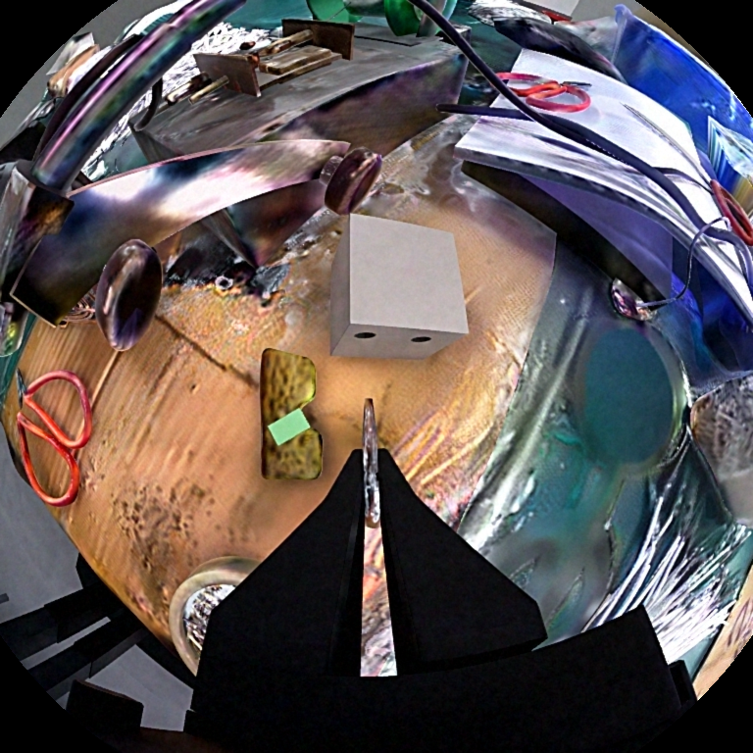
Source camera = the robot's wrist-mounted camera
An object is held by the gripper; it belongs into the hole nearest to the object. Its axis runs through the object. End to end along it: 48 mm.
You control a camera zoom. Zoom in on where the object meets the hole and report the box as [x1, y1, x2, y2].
[260, 300, 470, 510]
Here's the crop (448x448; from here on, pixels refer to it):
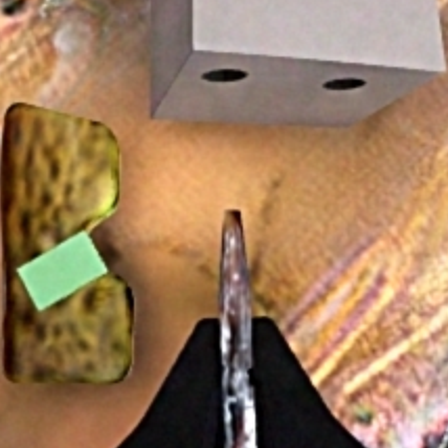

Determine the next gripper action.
Swing the object's tail end 14° towards the camera, pivoting on its leading end. Shift the object 0.5 mm left and 2.8 mm away from the camera. Then push it straight in.

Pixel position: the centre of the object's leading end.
(232, 209)

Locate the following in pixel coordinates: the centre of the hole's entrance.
(224, 75)

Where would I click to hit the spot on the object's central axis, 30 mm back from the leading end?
(237, 387)

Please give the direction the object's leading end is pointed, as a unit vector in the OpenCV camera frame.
[-0.03, -1.00, -0.04]

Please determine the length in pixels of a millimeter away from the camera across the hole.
1.9

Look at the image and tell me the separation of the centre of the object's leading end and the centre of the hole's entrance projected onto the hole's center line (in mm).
23.3 mm

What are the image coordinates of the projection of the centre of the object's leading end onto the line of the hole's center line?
(228, 212)

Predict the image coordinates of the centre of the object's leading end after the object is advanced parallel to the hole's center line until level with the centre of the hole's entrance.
(227, 70)
